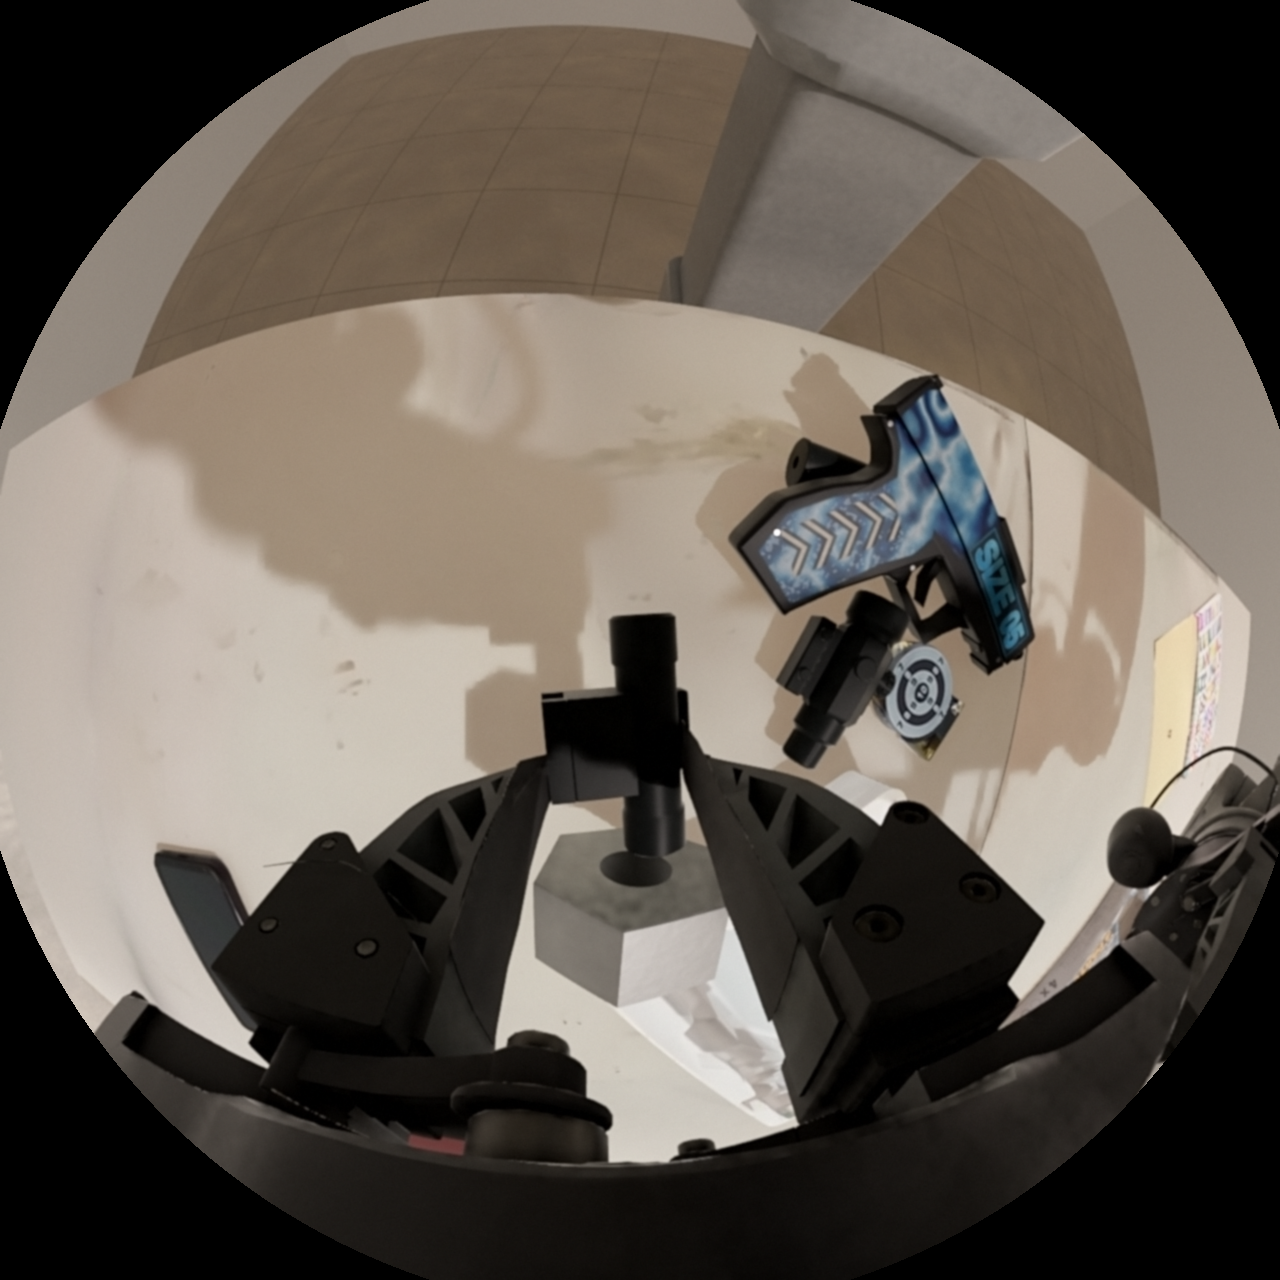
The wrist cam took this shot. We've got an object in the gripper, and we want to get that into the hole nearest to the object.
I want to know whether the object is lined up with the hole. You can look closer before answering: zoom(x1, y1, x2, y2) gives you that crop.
zoom(490, 620, 820, 950)
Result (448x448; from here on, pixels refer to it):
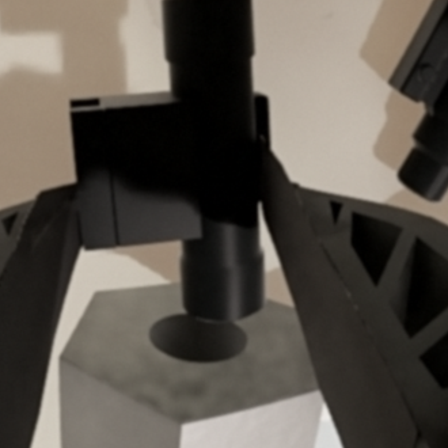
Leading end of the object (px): (224, 305)
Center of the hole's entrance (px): (198, 336)
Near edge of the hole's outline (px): (194, 362)
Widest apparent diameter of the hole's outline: 99 px
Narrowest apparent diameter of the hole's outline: 50 px
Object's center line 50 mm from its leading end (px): (210, 66)
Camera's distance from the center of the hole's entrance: 14.0 cm
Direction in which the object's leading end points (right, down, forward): [0.06, 1.00, 0.04]
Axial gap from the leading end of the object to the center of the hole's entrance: 9.2 mm
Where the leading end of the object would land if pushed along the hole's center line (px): (220, 342)
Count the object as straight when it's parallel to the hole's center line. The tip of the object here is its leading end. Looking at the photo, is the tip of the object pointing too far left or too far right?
It's pointing too far right.
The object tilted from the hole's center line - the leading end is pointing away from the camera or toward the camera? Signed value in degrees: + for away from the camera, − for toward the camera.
-1
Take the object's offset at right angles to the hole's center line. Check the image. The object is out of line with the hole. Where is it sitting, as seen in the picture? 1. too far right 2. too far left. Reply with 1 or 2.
1
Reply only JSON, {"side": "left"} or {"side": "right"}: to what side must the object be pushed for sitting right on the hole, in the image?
{"side": "left"}
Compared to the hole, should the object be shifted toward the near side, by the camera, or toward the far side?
Toward the far side, 1.5 mm.
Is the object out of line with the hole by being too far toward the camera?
Yes
